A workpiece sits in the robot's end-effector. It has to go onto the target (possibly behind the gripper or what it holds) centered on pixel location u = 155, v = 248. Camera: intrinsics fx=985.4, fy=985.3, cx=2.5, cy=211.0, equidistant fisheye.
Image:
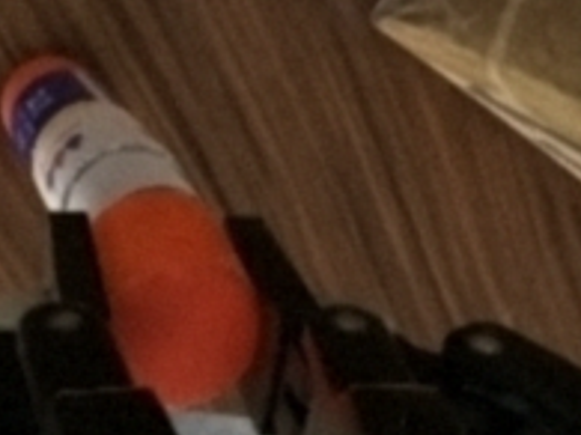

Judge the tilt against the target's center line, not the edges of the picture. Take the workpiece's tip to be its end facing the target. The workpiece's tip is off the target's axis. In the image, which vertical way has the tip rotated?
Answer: Up
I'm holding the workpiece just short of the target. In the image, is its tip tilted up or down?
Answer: Up
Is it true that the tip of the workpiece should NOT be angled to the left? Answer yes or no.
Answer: no
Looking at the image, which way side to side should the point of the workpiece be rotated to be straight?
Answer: Left
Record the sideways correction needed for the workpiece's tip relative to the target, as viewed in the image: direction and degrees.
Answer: Left, 6°
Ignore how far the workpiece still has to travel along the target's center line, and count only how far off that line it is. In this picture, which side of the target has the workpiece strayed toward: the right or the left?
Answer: It has strayed toward the left.
